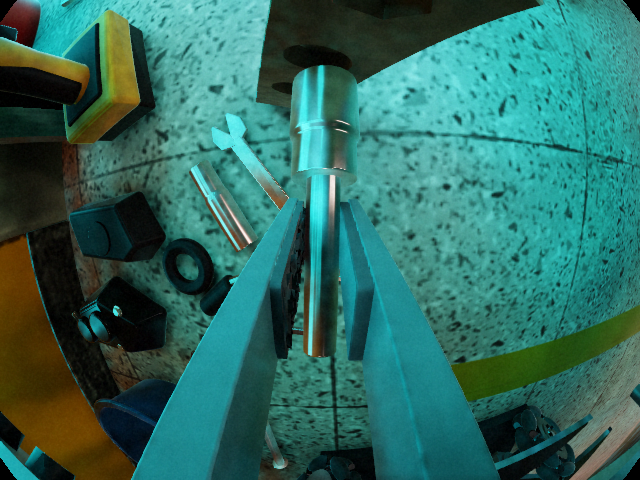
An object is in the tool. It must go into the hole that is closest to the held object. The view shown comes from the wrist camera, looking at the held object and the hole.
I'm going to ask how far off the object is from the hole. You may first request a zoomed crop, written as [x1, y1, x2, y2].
[200, 0, 580, 380]
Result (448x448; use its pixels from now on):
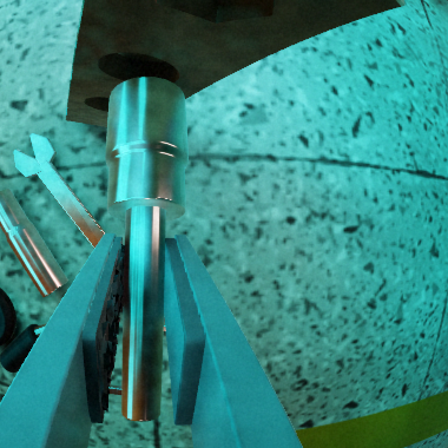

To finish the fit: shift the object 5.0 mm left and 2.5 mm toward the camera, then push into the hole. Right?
No. Tilt the object's tail end 7° left and 22° away from the camera, pivoting on its leading end. Then make that move, and slide it straight in.

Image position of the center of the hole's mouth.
(138, 70)

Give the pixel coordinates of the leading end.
(147, 99)

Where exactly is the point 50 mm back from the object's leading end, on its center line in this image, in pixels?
(146, 238)

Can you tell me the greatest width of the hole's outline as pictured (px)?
84 px

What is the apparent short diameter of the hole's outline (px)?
30 px

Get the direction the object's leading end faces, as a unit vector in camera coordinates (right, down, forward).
[0.01, -1.00, 0.09]

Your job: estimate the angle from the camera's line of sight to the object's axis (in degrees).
51°

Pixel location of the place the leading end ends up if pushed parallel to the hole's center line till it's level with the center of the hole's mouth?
(152, 75)

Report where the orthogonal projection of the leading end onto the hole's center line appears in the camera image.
(133, 95)

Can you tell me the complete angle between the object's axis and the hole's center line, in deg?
23°
